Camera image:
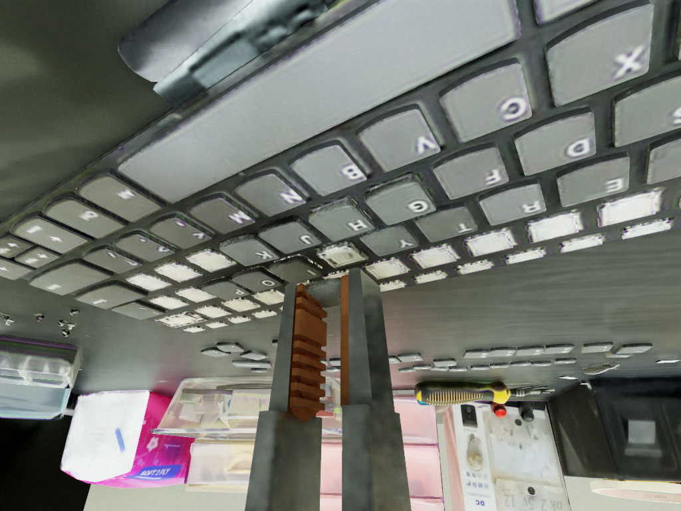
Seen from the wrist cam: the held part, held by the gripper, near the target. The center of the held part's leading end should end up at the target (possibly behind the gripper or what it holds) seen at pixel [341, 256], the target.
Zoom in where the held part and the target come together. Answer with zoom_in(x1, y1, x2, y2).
zoom_in(270, 200, 390, 320)
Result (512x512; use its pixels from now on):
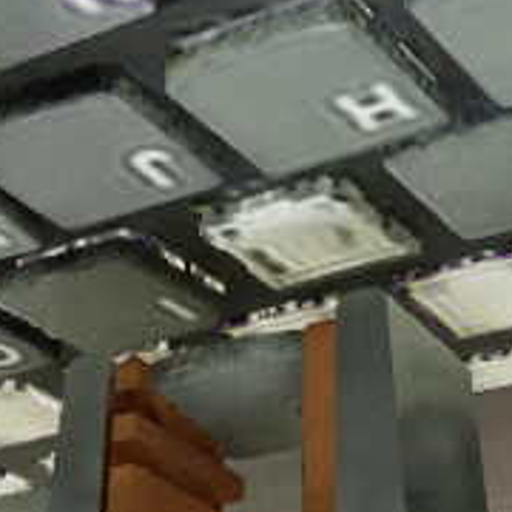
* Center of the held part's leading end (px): [273, 384]
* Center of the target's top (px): [306, 242]
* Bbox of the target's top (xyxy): [190, 184, 421, 293]
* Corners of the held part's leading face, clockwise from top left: [137, 358], [317, 320], [403, 408], [235, 439]
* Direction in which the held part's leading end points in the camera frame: [0.04, -0.84, 0.54]
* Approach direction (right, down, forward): [0.02, -0.88, 0.48]
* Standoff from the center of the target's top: 12.8 mm
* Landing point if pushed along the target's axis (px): [277, 239]
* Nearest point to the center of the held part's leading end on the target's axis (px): [303, 386]

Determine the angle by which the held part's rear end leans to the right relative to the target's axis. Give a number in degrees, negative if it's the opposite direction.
-1

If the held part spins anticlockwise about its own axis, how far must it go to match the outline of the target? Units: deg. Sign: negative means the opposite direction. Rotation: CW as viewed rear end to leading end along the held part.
5

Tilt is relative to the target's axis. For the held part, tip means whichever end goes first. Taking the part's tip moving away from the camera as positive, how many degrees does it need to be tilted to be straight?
-4°

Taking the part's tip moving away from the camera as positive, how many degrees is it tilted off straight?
4°

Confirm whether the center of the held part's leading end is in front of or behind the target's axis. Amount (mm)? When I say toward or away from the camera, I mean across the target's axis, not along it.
In front, 0.3 mm
